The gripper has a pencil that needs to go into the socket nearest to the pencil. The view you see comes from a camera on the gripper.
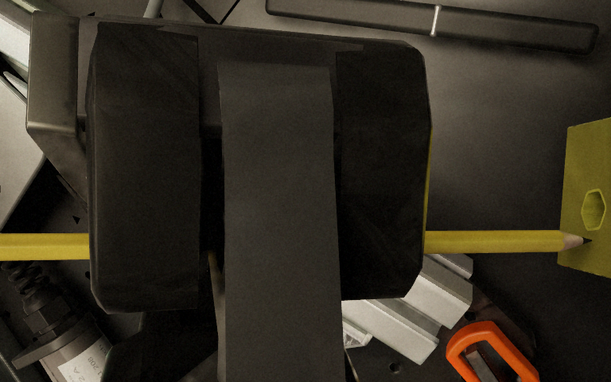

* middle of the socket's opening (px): (593, 209)
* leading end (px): (591, 240)
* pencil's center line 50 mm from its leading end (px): (443, 242)
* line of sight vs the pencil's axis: 50°
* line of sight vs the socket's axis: 60°
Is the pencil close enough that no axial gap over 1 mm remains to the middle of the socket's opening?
yes
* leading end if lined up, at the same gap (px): (592, 209)
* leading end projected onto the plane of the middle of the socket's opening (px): (592, 240)
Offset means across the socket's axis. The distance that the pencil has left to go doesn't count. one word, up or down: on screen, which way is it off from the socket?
down
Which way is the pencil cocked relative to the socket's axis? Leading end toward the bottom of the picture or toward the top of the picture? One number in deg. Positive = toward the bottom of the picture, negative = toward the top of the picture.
-4
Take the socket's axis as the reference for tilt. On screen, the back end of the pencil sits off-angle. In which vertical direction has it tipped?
Down
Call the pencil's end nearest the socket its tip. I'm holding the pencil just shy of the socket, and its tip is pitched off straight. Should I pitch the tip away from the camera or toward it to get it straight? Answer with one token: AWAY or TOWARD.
TOWARD
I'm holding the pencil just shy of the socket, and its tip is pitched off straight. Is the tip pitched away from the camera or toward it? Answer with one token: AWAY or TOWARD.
AWAY
